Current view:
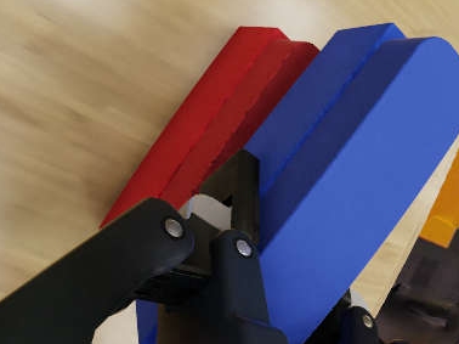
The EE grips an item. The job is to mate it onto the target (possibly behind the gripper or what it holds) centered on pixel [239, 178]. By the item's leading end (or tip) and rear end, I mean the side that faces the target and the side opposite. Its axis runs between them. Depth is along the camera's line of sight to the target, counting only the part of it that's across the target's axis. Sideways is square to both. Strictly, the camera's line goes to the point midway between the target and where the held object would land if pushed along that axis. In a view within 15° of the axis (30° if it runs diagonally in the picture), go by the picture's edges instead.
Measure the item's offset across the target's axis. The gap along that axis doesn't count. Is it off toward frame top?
Yes
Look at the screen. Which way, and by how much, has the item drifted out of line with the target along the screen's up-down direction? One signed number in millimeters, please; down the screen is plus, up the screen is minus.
-3.9 mm
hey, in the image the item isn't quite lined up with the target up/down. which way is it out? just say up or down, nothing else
up
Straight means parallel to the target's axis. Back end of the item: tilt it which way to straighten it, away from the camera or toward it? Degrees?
Away from the camera, 13°
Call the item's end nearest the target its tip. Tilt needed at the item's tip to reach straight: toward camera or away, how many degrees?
Toward, 13°
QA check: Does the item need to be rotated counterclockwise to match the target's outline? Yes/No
Yes
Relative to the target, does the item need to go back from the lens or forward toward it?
Forward toward the lens, 2.7 mm.
